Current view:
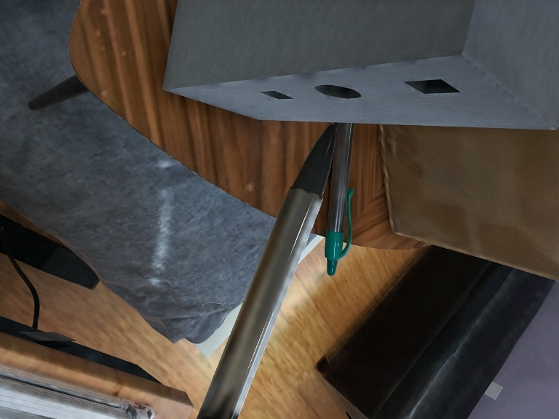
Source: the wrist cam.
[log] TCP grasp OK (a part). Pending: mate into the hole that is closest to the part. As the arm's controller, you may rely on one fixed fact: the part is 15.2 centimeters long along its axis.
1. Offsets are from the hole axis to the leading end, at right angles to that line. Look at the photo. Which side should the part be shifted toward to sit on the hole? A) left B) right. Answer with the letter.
A
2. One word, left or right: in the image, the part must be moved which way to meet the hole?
left
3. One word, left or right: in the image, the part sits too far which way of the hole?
right
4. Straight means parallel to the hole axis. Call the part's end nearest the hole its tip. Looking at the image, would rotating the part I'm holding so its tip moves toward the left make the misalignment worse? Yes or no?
No
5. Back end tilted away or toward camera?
toward
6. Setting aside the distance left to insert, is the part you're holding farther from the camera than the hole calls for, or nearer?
Nearer
